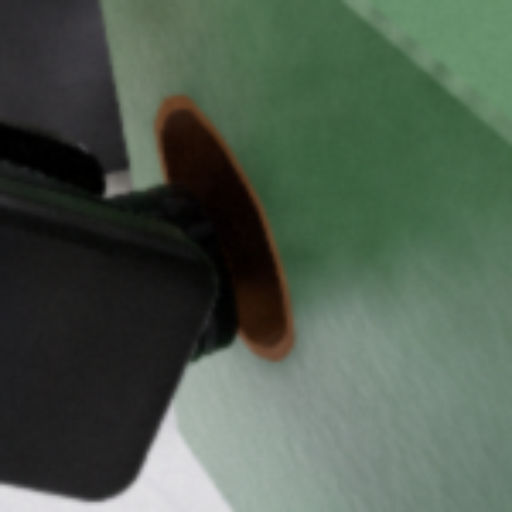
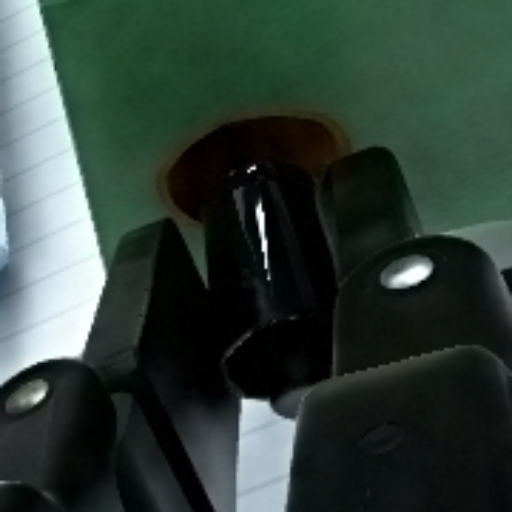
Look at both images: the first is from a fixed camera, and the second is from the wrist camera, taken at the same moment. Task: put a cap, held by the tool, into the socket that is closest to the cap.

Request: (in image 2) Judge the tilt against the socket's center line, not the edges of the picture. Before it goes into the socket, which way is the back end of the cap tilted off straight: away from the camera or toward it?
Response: The back end is tilted 4° toward the camera.
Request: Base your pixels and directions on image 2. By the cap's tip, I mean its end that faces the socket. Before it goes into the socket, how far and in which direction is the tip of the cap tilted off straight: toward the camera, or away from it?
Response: 4° away from the camera
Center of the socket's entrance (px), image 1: (221, 229)
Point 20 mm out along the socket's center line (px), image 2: (294, 314)
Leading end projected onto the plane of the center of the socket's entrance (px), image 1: (224, 253)
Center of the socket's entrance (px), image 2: (254, 173)
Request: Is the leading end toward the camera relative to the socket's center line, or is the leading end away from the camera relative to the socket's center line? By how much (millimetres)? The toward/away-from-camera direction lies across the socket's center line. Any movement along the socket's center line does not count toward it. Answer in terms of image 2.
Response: Away, 2.7 mm
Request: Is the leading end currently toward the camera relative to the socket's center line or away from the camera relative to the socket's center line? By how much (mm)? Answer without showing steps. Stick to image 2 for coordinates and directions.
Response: Away, 2.7 mm
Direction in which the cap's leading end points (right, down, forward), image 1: [0.93, -0.31, 0.18]
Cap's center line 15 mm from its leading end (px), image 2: (285, 300)
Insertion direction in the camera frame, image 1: [0.91, -0.38, 0.15]
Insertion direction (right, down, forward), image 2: [-0.13, -0.75, 0.65]
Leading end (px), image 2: (260, 199)
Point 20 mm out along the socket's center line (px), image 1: (4, 321)
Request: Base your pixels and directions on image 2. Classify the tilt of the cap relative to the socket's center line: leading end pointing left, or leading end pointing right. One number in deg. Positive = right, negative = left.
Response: 1
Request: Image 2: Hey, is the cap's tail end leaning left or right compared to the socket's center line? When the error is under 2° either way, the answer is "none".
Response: none
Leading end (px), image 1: (202, 263)
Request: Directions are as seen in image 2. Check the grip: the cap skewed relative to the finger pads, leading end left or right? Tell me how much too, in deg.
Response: Left, 1°
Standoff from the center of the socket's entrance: 2.1 mm
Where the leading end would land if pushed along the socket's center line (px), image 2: (256, 185)
